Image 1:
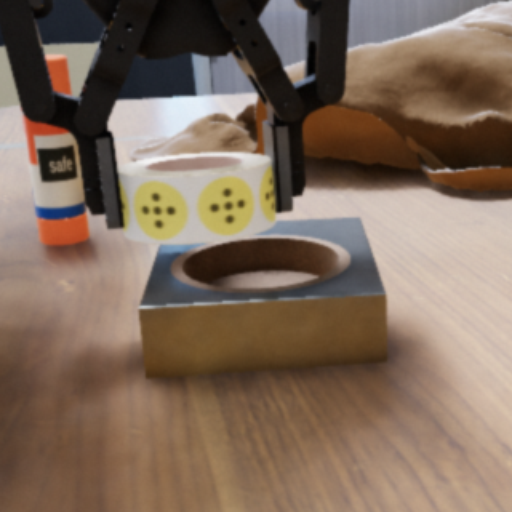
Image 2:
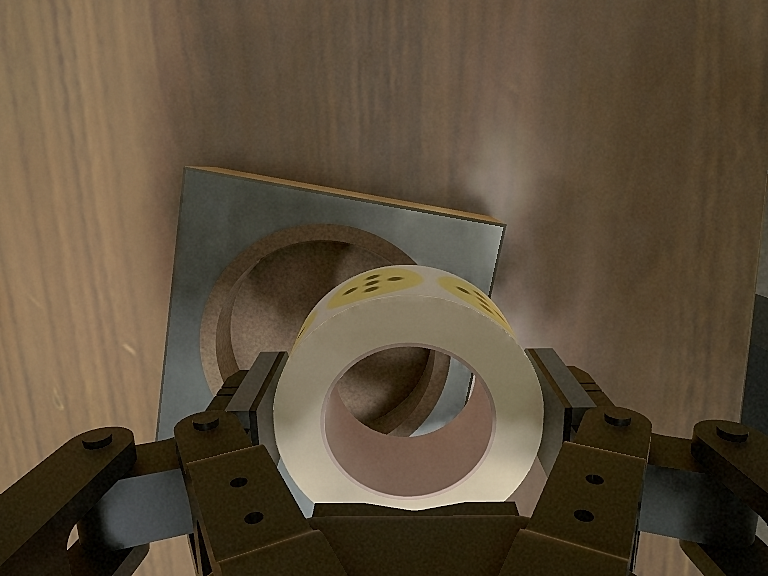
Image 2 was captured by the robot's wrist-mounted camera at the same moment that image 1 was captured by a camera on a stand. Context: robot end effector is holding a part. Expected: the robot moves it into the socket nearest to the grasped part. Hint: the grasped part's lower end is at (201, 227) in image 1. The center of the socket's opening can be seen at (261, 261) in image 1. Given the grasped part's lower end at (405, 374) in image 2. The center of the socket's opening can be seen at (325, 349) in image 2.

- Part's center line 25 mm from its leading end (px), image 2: (407, 419)
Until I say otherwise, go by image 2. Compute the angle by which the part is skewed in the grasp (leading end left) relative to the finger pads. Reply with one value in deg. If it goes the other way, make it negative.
0
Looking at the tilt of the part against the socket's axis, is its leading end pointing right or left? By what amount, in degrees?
Left, 1°
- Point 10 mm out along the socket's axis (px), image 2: (320, 360)
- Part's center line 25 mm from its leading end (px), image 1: (195, 169)
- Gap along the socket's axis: 0.0176 m
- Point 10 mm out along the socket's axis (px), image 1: (260, 239)
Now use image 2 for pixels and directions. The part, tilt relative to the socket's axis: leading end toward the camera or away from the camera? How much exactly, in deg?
Toward, 5°
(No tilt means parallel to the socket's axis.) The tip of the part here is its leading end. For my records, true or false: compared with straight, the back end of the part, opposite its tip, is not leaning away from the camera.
False
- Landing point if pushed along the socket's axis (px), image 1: (204, 266)
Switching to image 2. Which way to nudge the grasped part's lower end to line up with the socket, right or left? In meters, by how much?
Left, 0.0244 m
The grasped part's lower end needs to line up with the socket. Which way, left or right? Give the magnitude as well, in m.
Left, 0.0244 m
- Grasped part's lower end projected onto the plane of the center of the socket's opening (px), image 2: (404, 354)
